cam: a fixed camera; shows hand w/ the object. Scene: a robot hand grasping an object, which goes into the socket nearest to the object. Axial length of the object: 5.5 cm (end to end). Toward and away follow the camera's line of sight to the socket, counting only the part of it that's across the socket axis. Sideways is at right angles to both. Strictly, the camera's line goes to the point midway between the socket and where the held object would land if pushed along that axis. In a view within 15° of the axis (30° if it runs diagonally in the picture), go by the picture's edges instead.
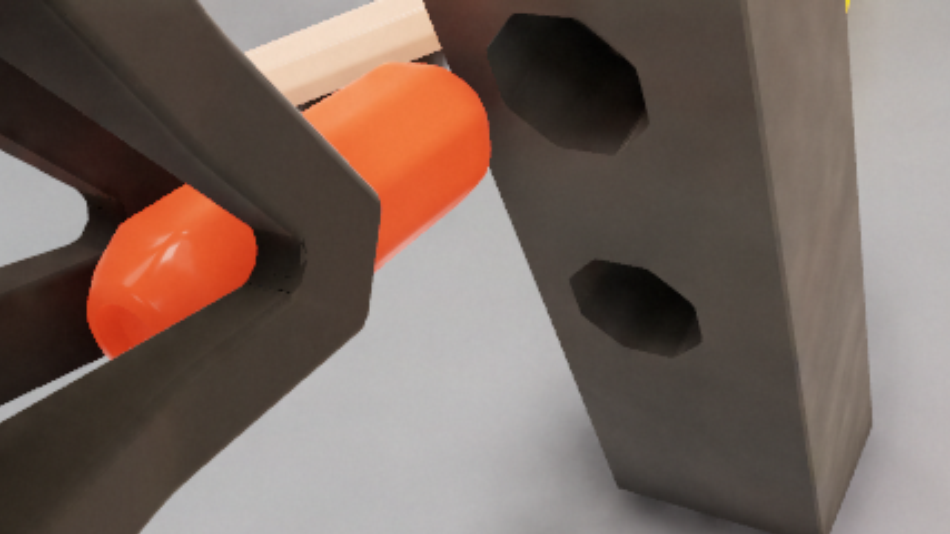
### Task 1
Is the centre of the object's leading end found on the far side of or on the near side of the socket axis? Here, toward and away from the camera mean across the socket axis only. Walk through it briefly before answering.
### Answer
Leading end at (451, 114), socket at (566, 87)
Gap along the axis ≈ 6.9 mm
Pushed straight in, it lands at (476, 78)
Its miss has a component of 46.8 px to the far side
Scale that way ≈ 5.06 px/mm
Offset = 46.8 / 5.06 = 9.2 mm
So: Far side
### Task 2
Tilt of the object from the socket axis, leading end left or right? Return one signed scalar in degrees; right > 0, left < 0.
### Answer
12
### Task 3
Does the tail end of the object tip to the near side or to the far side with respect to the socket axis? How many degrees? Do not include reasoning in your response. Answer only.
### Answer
Near side, 15°
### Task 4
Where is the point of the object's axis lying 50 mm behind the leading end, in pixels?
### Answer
(165, 317)
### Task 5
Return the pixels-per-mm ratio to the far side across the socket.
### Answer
5.3
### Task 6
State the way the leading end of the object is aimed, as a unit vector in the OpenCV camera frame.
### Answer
[0.48, -0.56, 0.68]
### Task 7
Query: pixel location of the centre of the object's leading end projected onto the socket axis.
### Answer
(541, 125)
